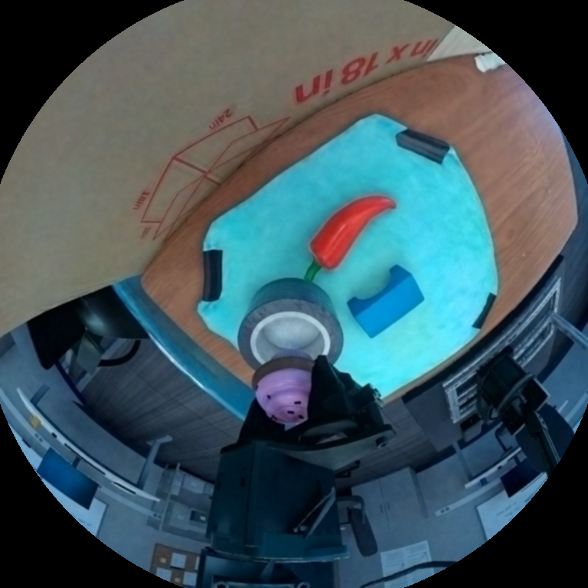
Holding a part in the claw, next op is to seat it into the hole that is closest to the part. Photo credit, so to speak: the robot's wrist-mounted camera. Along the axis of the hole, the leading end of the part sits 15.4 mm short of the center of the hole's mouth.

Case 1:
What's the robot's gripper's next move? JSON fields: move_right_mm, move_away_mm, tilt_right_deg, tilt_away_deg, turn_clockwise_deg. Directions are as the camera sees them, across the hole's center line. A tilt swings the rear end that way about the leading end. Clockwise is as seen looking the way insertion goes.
{"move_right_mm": -1.3, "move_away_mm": -3.9, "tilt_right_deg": 0, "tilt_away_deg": 1, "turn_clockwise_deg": 0}

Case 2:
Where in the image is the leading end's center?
(291, 363)

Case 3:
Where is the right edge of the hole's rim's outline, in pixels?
(324, 346)

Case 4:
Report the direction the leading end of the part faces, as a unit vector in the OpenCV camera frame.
[-0.01, -0.40, 0.92]

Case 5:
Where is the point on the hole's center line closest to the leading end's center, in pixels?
(290, 359)

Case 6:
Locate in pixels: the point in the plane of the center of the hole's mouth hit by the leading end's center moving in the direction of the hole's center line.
(292, 350)

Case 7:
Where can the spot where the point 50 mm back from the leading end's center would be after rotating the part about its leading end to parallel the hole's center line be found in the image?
(291, 421)
